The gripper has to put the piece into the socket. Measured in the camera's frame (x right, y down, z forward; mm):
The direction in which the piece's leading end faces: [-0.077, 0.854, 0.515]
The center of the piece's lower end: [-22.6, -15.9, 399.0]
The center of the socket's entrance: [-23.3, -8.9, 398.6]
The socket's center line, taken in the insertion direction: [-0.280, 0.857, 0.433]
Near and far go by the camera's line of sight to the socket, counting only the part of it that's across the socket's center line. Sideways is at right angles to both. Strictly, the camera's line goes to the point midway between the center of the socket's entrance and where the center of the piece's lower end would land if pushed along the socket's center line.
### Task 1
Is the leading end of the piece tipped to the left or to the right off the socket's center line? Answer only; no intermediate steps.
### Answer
right

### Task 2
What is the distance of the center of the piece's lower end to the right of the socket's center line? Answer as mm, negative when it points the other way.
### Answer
-1

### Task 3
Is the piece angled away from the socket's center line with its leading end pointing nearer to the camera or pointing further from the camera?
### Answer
further

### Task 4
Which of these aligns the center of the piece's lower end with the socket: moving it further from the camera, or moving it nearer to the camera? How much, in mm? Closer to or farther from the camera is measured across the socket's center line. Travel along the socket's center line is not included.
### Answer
nearer, 3 mm
